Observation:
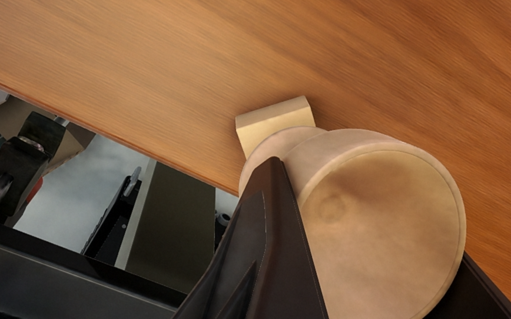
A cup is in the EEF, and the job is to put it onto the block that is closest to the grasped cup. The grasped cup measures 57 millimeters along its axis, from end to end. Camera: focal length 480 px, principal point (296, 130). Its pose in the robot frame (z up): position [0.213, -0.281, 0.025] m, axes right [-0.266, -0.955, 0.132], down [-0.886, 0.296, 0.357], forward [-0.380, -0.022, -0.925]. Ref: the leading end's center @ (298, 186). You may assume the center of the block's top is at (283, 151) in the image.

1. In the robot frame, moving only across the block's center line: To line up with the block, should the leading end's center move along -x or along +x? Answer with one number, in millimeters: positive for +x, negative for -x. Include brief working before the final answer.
Move right ≈ -1.8 mm, along [-0.03, -1.00, 0.00]
Move to the far side ≈ -2.4 mm, along [-1.00, 0.03, 0.00]
x: -1.8 × -0.03 + -2.4 × -1.0 = 2.5 mm
Final answer: +2.5
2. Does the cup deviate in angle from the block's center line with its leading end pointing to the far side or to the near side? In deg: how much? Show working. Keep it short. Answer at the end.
Leading end at (298, 186)
50 mm back along its center line: (366, 234)
If it were straight, that would be at (327, 283)
The difference has a component of 29.6 px to the near side
At about 3.43 px/mm, that's 29.6 / 3.43 = 8.6 mm
Its tail end leans asin(8.6 / 50) = 10° that way, so its leading end points to the far side
Final answer: 10 degrees to the far side
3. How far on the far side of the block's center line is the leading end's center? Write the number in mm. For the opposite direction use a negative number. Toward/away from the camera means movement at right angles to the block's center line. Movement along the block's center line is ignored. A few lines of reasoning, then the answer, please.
Leading end at (298, 186), block at (283, 151)
Gap along the axis ≈ 25.5 mm
Pushed straight on, it lands at (289, 155)
Its miss has a component of 5.8 px to the far side
Scale that way ≈ 2.37 px/mm
Offset = 5.8 / 2.37 = 2.4 mm
Final answer: +2.4
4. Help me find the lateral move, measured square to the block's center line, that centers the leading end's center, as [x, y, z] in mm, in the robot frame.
[2.5, 1.7, 0.0]
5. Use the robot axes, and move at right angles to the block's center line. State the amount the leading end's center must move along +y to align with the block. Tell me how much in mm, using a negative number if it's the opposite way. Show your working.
Move right ≈ -1.8 mm, along [-0.03, -1.00, 0.00]
Move to the far side ≈ -2.4 mm, along [-1.00, 0.03, 0.00]
y: -1.8 × -1.0 + -2.4 × 0.03 = 1.7 mm
Final answer: +1.7
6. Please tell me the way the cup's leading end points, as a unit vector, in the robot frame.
[-0.17, 0.25, -0.96]
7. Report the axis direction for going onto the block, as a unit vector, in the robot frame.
[0.00, 0.00, -1.00]
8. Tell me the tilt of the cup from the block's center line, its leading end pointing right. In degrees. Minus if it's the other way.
-14
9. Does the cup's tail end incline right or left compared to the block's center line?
right
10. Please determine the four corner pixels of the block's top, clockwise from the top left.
(234, 129), (310, 105), (329, 172), (258, 194)
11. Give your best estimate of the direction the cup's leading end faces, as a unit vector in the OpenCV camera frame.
[-0.32, -0.12, 0.94]
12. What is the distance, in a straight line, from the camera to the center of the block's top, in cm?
18.4 cm
